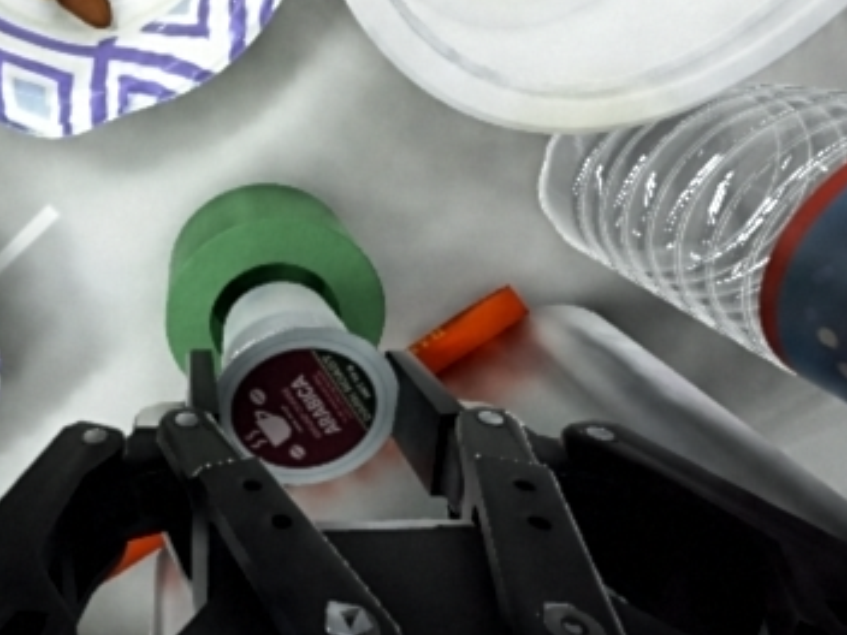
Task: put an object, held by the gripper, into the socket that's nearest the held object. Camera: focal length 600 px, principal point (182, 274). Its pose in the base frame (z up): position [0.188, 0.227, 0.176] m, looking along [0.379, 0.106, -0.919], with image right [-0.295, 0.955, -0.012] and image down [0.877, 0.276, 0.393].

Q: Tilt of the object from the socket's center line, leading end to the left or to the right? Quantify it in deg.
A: 1 degree left
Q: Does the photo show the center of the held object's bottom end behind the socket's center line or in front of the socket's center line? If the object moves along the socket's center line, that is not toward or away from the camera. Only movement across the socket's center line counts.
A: behind
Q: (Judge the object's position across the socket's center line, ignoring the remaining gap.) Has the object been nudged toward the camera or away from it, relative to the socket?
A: Away from it
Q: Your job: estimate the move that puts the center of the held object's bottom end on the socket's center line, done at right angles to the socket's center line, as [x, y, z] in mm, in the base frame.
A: [-1.5, -1.6, 0.0]
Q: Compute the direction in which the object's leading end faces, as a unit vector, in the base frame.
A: [0.00, -0.01, -1.00]
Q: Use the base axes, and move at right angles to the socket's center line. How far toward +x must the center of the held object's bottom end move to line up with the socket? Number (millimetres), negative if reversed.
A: -2
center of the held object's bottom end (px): (278, 330)
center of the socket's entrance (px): (274, 323)
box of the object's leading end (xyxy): [223, 280, 332, 376]
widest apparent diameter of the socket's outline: 132 px
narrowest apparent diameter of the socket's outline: 115 px
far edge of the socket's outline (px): (289, 376)
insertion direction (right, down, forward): [0.01, -0.39, 0.92]
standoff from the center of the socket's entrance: 1 mm
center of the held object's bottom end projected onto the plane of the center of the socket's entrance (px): (277, 328)
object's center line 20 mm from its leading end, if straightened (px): (287, 362)
